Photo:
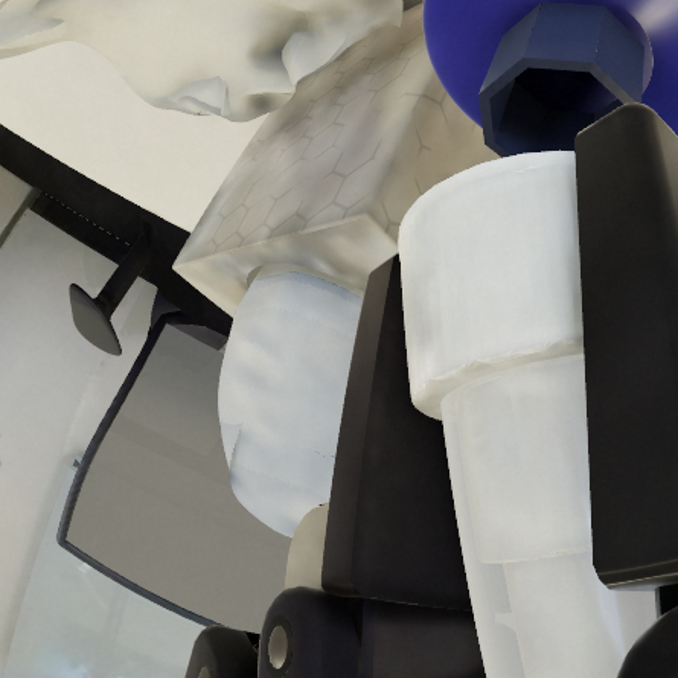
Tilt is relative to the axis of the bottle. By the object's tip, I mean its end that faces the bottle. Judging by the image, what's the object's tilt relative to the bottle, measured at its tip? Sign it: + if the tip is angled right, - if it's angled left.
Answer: -19.3°
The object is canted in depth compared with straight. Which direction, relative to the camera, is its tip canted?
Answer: Toward the camera
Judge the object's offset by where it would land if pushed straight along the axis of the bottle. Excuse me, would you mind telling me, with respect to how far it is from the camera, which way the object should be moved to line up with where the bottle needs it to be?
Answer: Farther from the camera
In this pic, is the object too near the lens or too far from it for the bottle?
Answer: Too near
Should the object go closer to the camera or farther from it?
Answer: Farther
